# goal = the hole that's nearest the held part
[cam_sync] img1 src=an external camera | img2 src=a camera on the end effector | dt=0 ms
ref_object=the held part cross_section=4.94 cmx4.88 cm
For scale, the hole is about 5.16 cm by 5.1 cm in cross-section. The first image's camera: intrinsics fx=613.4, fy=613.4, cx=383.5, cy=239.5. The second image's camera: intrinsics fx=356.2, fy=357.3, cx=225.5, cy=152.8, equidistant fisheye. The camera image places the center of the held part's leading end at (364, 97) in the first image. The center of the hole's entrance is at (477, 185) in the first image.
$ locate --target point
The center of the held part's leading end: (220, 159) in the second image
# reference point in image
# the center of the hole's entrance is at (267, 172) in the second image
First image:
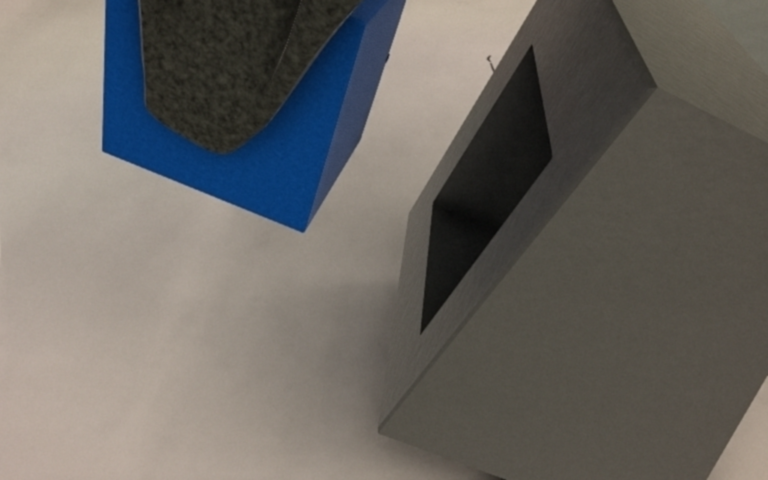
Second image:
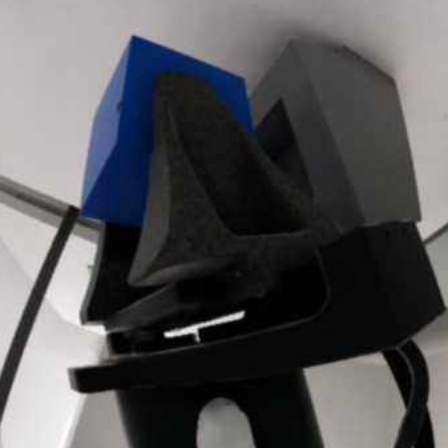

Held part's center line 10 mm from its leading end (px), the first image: (324, 80)
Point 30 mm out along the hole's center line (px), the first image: (356, 131)
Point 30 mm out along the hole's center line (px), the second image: (209, 168)
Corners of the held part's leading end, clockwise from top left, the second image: (246, 78), (265, 182), (195, 237), (190, 144)
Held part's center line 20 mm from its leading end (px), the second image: (175, 146)
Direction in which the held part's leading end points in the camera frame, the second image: [0.84, 0.25, 0.48]
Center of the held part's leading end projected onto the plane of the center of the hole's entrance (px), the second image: (281, 164)
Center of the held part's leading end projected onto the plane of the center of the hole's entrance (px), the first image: (482, 151)
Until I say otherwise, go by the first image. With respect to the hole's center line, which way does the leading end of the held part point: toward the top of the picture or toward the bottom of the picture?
Up
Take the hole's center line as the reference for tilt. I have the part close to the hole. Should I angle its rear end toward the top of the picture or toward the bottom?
Top
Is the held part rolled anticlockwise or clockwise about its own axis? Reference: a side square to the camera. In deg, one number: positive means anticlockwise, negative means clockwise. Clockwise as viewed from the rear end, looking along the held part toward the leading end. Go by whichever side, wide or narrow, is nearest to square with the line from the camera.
-26
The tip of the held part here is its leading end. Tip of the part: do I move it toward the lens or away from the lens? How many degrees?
Away from the lens, 10°
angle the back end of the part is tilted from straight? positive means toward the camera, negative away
-10°
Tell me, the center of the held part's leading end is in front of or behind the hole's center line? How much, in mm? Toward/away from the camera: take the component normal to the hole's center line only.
8.9 mm behind
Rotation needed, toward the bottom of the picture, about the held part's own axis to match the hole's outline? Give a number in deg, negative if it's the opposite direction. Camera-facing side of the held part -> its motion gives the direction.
1
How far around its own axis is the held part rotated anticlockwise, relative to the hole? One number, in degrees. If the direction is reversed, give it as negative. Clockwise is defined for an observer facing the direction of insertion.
1
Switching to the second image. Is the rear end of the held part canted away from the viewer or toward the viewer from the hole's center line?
Toward
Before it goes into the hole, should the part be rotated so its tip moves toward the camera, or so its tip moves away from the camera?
It should be rotated so its tip moves toward the camera.
